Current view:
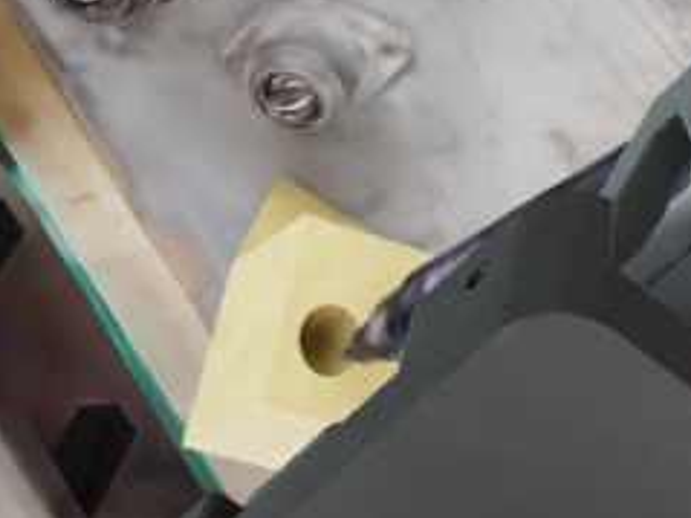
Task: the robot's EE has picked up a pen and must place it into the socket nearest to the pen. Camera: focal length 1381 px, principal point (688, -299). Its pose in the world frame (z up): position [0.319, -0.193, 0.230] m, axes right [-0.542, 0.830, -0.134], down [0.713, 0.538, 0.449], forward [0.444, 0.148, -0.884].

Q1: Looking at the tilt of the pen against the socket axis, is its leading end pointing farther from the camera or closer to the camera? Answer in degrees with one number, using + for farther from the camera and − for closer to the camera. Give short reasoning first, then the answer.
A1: If it were straight, the pen would be seen about 29° from end-on
It's seen about 32° from end-on
Its tail end leans 32 - 29 = 3° farther from the camera, so its leading end points closer to the camera
So: -3
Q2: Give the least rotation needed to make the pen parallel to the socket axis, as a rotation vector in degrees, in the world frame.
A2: [1, 3, 1]
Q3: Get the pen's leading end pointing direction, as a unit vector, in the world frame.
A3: [0.98, -0.16, -0.15]
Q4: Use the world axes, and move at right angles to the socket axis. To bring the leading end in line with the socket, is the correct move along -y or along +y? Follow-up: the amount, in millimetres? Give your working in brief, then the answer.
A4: Move down in the image ≈ -4.3 mm, along [0.23, 0.79, 0.56]
Move farther from the camera ≈ 5.9 mm, along [-0.08, 0.59, -0.80]
y: -4.3 × 0.79 + 5.9 × 0.59 = 0.1 mm
So: +y, 0.1 mm
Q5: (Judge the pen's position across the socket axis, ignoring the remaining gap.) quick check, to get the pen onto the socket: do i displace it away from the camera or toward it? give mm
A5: away from the camera, 5.9 mm
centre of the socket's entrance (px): (330, 340)
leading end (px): (347, 356)
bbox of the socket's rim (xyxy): [298, 304, 361, 376]
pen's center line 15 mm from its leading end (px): (388, 333)
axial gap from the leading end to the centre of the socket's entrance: 14.2 mm
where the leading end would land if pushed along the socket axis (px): (313, 374)
